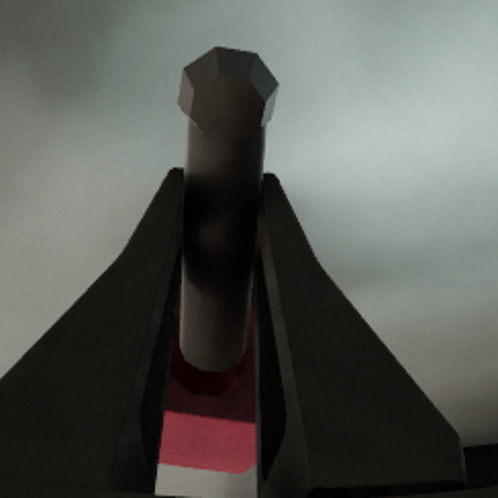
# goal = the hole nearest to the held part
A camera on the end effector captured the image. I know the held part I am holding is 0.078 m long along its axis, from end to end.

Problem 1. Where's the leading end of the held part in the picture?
[212, 348]
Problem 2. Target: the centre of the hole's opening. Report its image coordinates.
[206, 360]
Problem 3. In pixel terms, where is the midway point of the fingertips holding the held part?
[222, 188]
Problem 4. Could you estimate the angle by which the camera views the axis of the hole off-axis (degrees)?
28.0 degrees
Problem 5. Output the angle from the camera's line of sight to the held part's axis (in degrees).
44.2 degrees
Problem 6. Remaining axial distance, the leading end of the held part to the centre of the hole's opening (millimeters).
8.4 mm
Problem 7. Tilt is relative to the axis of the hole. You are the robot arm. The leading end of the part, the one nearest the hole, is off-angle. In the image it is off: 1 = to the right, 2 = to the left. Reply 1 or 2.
1
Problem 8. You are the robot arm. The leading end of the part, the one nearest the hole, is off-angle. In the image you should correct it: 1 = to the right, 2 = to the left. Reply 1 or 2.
2
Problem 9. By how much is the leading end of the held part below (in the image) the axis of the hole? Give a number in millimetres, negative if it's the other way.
0.4
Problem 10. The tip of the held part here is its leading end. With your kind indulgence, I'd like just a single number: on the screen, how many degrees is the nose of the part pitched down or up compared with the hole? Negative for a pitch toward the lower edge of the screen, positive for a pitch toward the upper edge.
-19.6°
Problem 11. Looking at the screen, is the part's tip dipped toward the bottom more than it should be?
Yes
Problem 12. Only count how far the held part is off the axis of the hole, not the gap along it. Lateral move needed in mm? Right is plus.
0.9 mm
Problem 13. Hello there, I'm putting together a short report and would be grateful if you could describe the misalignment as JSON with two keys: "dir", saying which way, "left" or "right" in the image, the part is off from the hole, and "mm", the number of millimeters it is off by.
{"dir": "left", "mm": 0.9}
